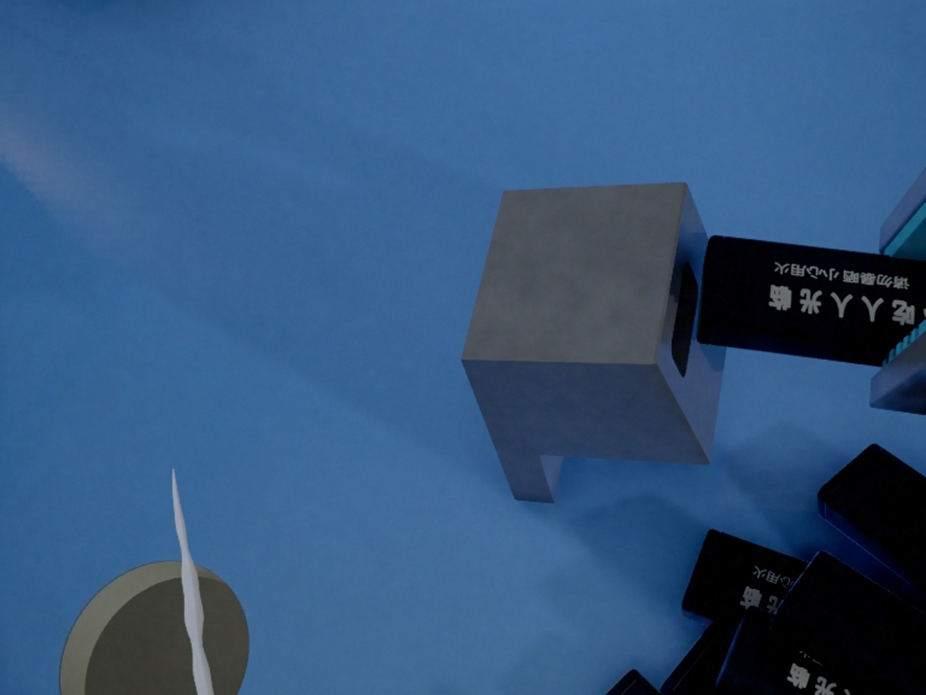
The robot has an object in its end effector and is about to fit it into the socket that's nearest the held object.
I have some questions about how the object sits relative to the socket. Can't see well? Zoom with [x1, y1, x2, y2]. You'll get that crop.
[496, 70, 926, 500]
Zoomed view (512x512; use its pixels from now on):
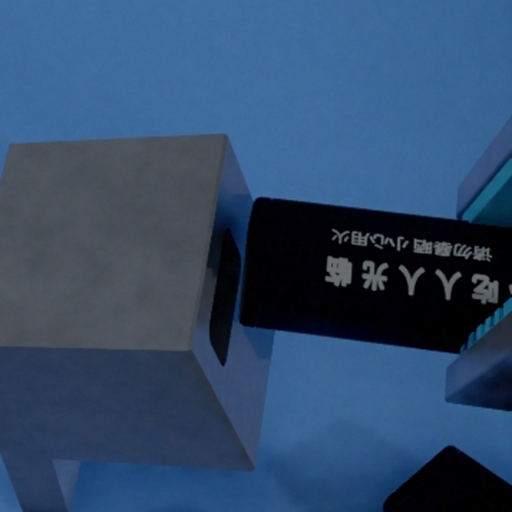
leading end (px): (246, 260)
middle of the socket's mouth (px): (225, 296)
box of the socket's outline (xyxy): [207, 221, 242, 372]
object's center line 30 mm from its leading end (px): (437, 284)
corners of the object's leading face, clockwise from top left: (255, 189), (244, 299), (236, 330), (247, 224)
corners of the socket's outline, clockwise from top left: (226, 221), (242, 259), (224, 372), (207, 337)
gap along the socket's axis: 3 mm
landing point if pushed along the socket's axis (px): (228, 260)
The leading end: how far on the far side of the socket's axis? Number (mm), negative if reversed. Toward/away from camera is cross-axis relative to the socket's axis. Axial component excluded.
2
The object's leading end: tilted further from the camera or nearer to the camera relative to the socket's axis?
nearer
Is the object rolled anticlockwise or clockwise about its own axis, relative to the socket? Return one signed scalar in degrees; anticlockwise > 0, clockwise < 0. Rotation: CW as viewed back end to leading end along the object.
0
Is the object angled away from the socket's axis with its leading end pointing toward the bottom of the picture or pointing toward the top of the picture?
up
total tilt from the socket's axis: 19°
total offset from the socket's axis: 6 mm
